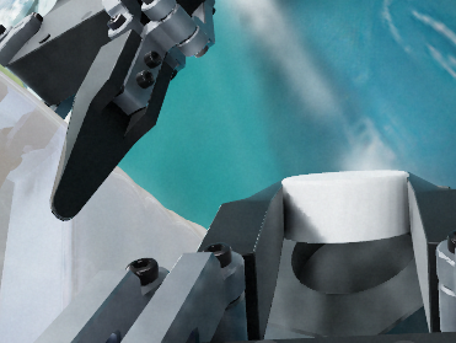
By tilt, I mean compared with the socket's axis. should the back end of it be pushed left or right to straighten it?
left

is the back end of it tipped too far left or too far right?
right

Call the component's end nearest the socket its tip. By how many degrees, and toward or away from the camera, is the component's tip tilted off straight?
27 degrees, toward the camera.

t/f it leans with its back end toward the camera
false

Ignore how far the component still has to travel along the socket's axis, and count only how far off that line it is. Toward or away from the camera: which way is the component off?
Toward the camera
